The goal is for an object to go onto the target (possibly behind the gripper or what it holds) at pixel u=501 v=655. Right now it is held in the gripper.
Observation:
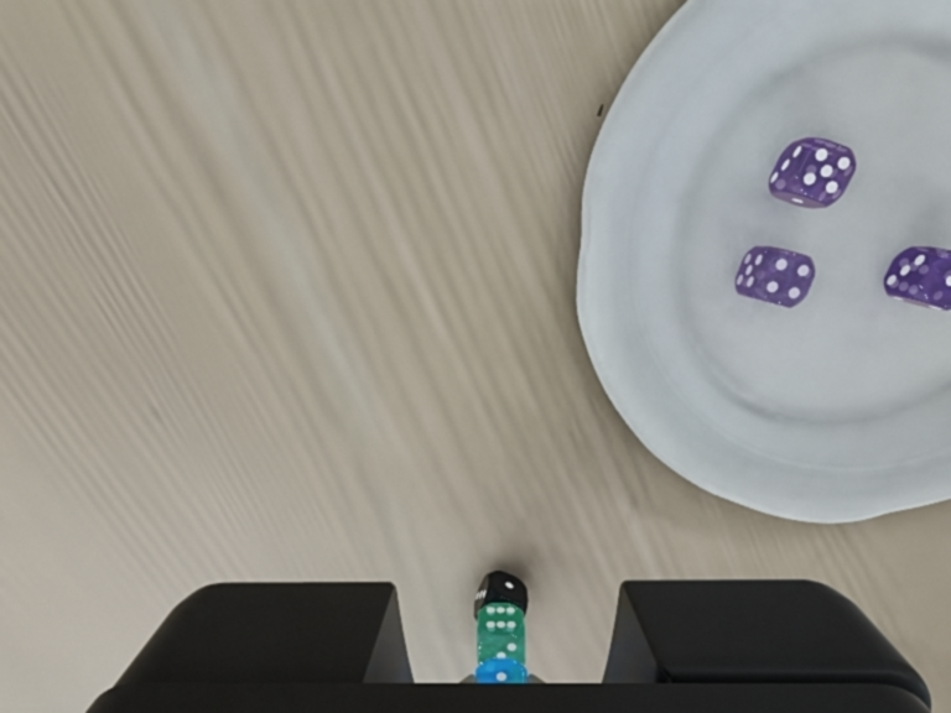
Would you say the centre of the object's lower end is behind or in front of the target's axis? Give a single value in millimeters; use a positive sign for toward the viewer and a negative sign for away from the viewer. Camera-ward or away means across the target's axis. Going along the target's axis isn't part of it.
-1.8

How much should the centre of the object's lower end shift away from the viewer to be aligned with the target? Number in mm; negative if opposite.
-1.8

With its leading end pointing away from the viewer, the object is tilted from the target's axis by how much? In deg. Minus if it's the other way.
0
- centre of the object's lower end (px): [501, 676]
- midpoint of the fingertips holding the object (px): [499, 689]
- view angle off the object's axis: 45°
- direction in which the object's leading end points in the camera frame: [0.03, -0.22, 0.97]
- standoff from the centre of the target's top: 5.4 mm
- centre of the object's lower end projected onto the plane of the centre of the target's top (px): [500, 661]
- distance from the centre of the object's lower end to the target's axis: 1.8 mm
